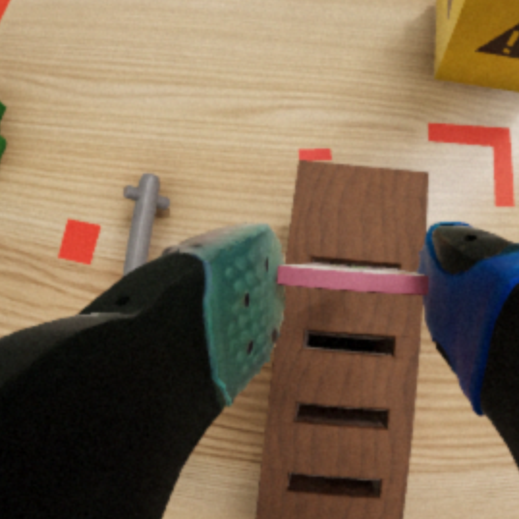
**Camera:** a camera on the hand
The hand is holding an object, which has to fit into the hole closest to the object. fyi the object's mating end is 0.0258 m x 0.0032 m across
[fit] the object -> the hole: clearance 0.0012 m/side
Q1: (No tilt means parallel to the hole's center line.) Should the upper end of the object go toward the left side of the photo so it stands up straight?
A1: No

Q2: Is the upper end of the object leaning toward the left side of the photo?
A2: Yes

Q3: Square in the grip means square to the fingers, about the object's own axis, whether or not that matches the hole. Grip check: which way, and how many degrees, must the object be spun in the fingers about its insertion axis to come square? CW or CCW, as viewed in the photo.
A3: CCW 6°

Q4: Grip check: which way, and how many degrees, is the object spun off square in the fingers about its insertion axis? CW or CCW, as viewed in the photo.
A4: CW 6°

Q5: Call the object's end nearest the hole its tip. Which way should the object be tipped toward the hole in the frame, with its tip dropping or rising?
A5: dropping

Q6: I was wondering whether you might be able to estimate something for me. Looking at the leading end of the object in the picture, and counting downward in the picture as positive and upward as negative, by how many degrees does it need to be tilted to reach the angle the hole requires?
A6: +10°

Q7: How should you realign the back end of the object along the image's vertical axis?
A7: Tilt it up
